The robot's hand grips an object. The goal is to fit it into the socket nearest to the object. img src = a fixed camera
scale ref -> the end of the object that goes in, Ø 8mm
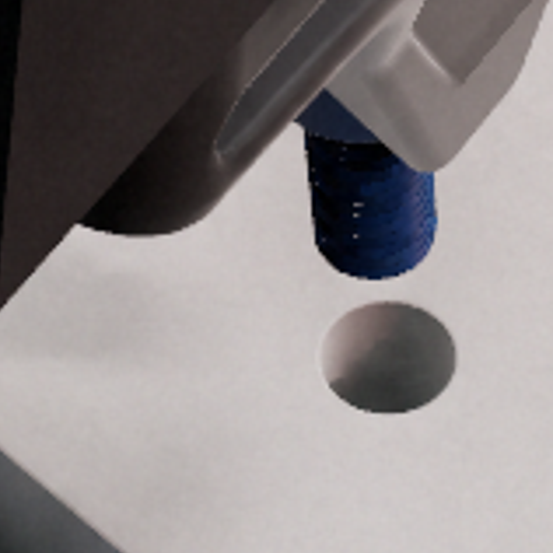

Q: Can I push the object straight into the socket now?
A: Not yet. Tilt the object's back end 3 degrees right and 3 degrees away from the camera, pivoting on its bottom. Move the object 1 mm right and 2 mm away from the camera. Then push it straight in.
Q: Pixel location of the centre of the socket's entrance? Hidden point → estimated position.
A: (387, 356)
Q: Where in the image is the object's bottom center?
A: (375, 233)
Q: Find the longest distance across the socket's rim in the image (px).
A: 134 px
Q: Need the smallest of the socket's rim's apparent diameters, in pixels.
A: 110 px
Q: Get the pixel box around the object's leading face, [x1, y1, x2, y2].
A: [314, 181, 437, 285]
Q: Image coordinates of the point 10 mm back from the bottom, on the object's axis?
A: (368, 149)
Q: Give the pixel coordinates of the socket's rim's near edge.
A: (387, 412)
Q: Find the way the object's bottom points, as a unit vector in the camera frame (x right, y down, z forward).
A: [0.02, 0.58, 0.81]
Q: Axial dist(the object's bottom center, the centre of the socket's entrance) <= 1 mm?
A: no
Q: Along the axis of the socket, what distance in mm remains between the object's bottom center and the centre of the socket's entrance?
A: 16 mm
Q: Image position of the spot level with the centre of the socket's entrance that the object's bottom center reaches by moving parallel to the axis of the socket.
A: (375, 376)
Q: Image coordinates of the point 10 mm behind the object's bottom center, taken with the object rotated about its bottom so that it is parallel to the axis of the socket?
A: (376, 141)
